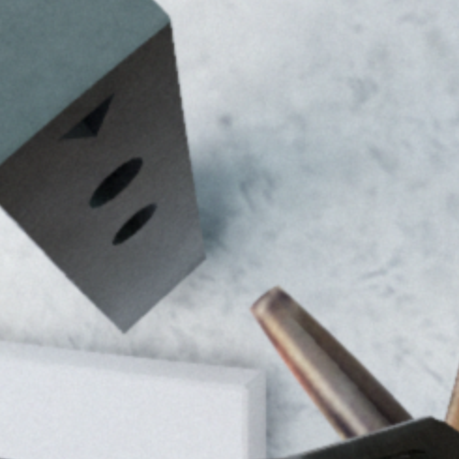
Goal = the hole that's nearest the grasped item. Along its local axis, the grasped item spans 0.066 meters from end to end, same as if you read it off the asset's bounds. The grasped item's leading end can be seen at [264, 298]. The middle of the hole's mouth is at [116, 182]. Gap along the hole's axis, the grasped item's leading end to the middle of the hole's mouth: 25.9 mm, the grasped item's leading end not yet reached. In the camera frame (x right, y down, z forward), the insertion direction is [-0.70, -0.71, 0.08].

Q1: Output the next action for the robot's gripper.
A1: Swing the grasped item's back end 3.5° right and 4.9° away from the camera, pivoting on its leading end. Move the grasped item 4.0 mm left and 1.8 mm away from the camera. Then guide it straight in.
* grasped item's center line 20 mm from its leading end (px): [363, 413]
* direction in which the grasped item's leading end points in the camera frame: [-0.66, -0.73, 0.17]
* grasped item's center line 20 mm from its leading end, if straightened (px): [370, 407]
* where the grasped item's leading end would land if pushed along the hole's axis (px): [135, 160]
